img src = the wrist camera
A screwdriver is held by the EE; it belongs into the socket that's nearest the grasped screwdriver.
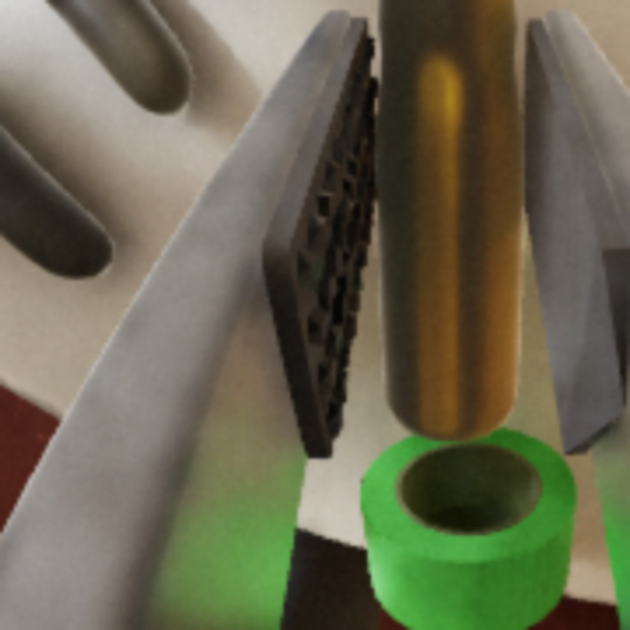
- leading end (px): (450, 417)
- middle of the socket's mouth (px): (468, 485)
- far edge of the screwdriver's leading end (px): (450, 388)
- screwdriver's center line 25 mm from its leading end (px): (449, 271)
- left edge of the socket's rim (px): (399, 487)
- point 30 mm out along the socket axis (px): (463, 323)
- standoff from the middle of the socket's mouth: 10.3 mm
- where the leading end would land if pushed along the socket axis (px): (452, 465)

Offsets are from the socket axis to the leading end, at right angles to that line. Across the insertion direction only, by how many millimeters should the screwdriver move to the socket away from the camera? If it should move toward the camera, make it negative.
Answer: -5.2 mm

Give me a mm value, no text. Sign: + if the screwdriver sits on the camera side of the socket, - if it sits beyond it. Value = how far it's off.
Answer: -5.2
